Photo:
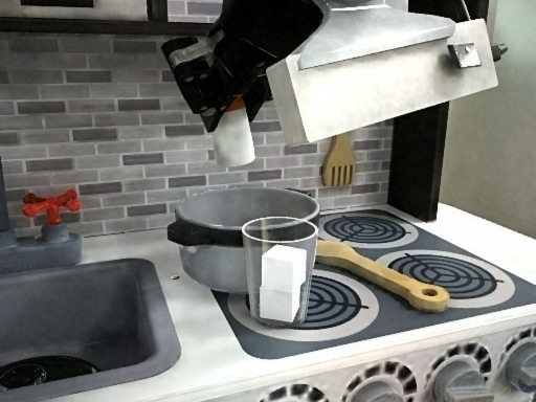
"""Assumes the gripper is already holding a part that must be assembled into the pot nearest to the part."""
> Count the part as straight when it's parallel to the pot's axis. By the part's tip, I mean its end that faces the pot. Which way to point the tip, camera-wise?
Toward the camera.
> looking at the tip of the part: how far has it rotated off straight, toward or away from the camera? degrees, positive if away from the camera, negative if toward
+4°
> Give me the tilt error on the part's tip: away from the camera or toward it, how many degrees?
Away from the camera, 4°
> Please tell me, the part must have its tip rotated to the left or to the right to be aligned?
To the left.
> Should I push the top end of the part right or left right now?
Right
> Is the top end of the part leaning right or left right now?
Left
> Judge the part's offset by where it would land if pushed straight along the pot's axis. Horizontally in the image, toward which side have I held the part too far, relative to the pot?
The left.
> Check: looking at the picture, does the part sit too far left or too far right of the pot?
Too far left
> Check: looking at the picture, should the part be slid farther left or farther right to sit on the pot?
Farther right
